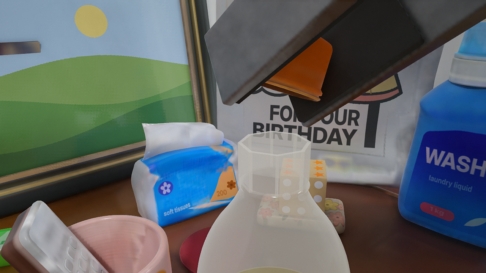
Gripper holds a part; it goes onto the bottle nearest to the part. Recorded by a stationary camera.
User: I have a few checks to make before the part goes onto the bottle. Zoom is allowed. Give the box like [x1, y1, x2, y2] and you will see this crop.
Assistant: [180, 30, 330, 180]
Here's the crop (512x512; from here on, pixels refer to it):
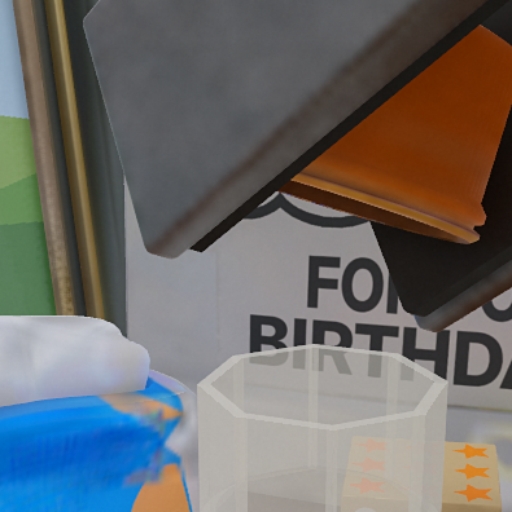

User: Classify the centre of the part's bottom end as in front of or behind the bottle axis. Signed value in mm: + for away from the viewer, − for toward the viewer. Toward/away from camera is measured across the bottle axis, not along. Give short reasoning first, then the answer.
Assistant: Leading end at [323, 199], bottle at [323, 381]
Gap along the axis ≈ 21.3 mm
Pushed straight on, it lands at [319, 384]
Its miss has a component of 2.9 px toward the viewer
Scale that way ≈ 3.05 px/mm
Offset = 2.9 / 3.05 = 1.0 mm
=> -1.0

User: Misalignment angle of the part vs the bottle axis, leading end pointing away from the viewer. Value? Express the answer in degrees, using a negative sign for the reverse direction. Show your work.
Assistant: If it were straight, the part would be seen about 78° from end-on
It's seen about 93° from end-on
Its back end leans 93 - 78 = 15° away from the viewer, so its leading end points toward the viewer
=> -15

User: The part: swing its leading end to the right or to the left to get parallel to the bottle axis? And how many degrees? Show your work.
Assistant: Leading end at [323, 199]
10 mm back along its center line: [352, 109]
If it were straight, that would be at [325, 105]
The difference has a component of 26.7 px to the right
At about 9.51 px/mm, that's 26.7 / 9.51 = 2.8 mm
Its back end leans asin(2.8 / 10) = 16° that way, so its leading end points to the left
=> Right, 16 degrees
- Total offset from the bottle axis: 1.1 mm
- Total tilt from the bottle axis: 22 degrees
